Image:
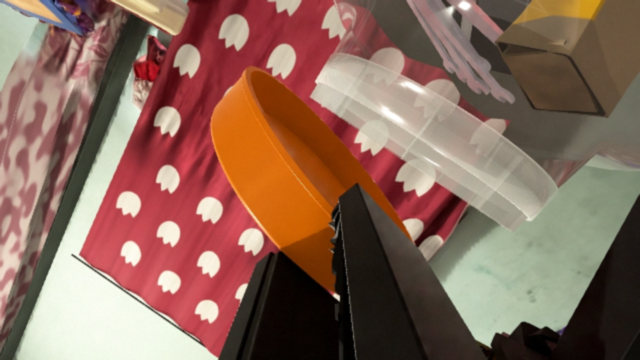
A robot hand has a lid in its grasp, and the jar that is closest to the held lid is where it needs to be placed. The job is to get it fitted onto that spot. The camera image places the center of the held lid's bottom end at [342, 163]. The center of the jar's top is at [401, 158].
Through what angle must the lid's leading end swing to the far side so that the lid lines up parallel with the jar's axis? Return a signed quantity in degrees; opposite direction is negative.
+1
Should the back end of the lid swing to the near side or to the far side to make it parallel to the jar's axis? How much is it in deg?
1 degree to the near side
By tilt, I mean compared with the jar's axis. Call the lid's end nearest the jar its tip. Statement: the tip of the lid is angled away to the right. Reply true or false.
true
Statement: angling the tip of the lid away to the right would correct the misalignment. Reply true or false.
false
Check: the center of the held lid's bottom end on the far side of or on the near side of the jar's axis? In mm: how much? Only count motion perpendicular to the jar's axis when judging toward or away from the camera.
Unclear from this view: probably between 30.0 mm to the near side and 6.0 mm to the near side. I'd look again from closer, or from another side.
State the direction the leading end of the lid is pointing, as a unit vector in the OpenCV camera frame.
[0.74, -0.62, -0.27]
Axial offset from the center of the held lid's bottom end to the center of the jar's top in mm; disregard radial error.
17.0 mm
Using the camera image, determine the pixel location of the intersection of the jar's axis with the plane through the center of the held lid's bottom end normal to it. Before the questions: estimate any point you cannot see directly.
[381, 186]
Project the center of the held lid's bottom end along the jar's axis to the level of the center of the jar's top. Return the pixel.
[363, 133]
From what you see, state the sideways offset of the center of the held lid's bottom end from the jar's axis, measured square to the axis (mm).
24.0
